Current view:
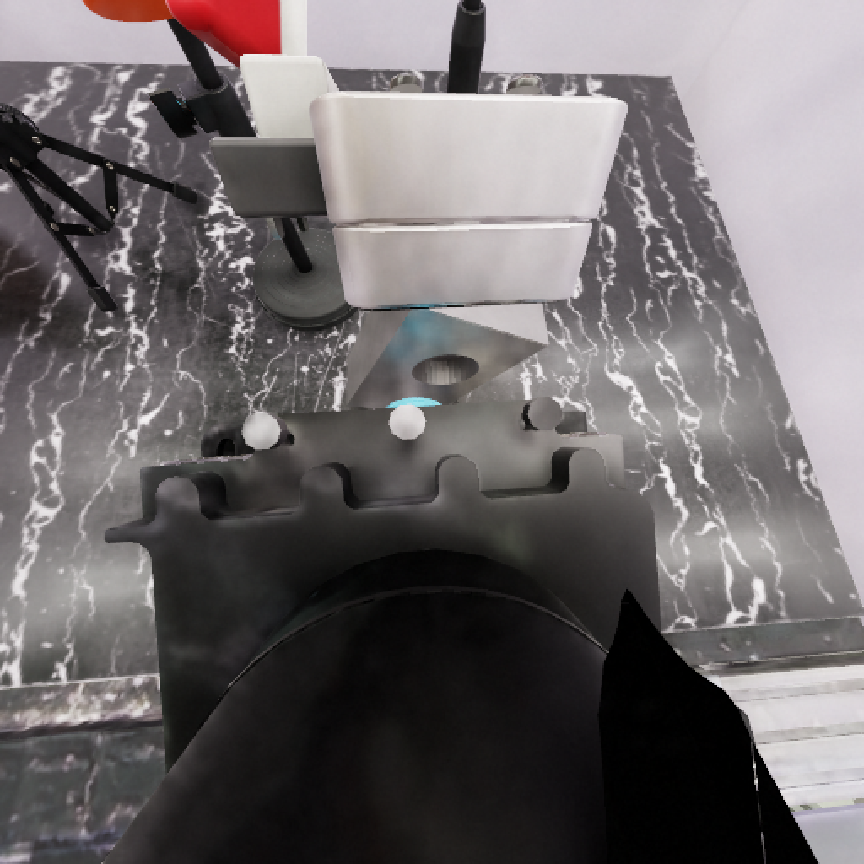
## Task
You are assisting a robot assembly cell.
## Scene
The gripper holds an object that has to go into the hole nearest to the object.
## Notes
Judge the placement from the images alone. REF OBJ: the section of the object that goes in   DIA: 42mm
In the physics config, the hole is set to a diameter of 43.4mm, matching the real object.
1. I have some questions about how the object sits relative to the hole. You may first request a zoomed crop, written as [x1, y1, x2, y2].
[290, 300, 520, 530]
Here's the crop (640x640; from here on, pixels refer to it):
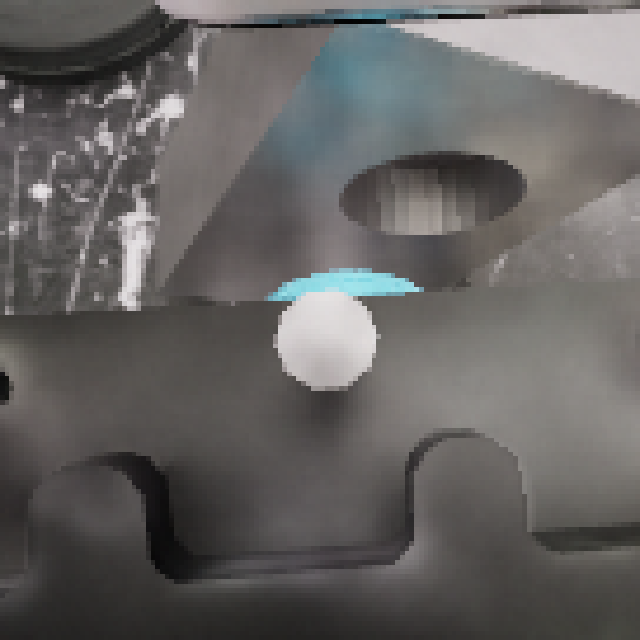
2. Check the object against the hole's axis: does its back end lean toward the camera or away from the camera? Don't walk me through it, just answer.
Toward
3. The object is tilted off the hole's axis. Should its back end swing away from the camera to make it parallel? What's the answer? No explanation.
Yes
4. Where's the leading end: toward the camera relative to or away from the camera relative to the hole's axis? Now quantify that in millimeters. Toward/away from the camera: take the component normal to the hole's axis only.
Unclear from this view: probably between 15.0 mm toward and 4.0 mm toward. A closer look or another angle would help.
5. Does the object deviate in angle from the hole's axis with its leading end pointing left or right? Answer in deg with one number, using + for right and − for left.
-0.6
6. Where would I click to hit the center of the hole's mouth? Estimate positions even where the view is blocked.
(432, 198)
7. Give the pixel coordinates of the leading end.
(345, 302)
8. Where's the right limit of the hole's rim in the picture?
(526, 192)
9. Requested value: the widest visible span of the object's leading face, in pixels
159 px
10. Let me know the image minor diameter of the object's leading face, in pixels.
68 px
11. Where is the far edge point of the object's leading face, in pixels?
(352, 332)
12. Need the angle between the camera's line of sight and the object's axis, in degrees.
64.7°
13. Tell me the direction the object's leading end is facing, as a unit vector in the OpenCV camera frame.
[-0.07, -0.94, 0.35]
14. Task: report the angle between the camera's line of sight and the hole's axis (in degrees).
65.2°
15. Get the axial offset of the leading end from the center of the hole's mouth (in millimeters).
25.6 mm
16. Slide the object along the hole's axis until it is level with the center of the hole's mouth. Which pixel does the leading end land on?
(340, 193)
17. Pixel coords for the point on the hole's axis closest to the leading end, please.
(440, 303)
